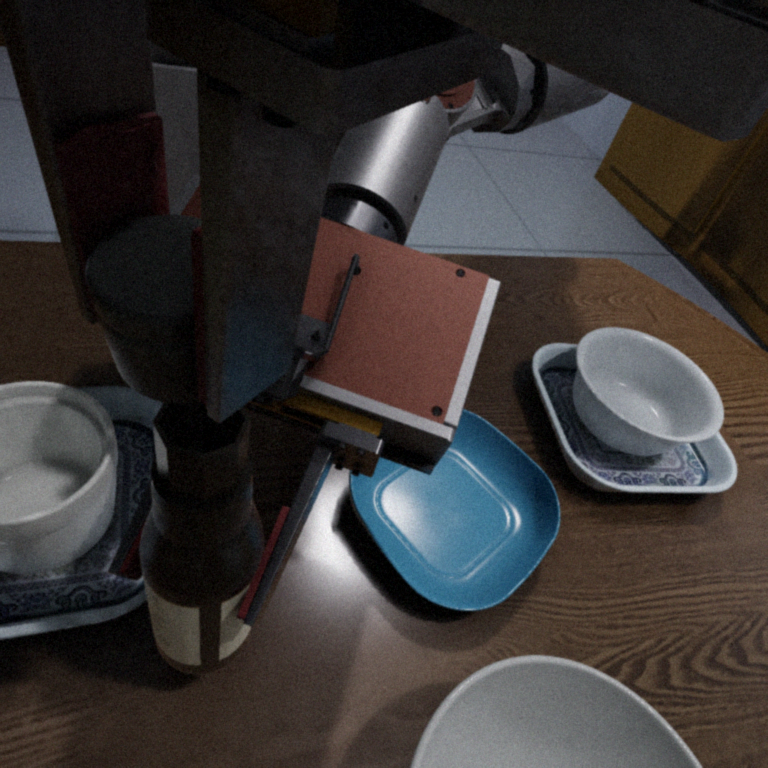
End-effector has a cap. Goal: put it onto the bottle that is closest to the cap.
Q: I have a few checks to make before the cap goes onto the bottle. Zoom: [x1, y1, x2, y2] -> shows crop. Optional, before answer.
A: [0, 120, 410, 530]
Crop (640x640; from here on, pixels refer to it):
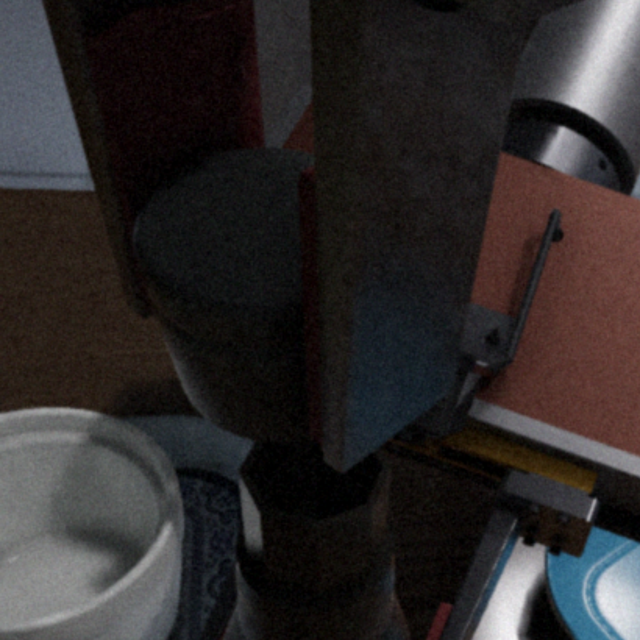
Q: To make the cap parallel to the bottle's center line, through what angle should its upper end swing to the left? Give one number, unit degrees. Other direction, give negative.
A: -6
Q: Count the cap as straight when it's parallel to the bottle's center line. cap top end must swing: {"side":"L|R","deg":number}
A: {"side":"R","deg":6}
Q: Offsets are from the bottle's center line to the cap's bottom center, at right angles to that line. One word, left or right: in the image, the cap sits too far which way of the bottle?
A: left
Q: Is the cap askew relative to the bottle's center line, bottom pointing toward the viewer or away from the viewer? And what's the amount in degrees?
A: Away, 6°
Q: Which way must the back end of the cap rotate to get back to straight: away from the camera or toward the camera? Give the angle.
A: Away from the camera, 6°
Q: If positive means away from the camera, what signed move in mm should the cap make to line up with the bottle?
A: +3 mm
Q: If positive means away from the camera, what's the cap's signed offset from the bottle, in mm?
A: -3 mm
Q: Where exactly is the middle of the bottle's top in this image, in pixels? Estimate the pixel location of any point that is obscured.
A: (316, 468)
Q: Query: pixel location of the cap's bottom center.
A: (293, 355)
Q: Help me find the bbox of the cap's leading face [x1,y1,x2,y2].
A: [180, 279, 400, 442]
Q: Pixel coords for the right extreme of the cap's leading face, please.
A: (399, 347)
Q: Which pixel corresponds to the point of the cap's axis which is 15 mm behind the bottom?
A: (276, 285)
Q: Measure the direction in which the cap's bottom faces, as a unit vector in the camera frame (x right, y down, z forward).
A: [-0.13, 0.58, 0.80]
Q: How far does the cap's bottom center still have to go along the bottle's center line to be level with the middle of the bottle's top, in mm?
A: 31 mm
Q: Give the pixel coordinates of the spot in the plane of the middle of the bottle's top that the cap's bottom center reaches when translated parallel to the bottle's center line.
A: (297, 483)
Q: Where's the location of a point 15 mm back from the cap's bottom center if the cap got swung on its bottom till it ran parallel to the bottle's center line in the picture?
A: (290, 277)
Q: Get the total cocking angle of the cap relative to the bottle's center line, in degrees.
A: 9°
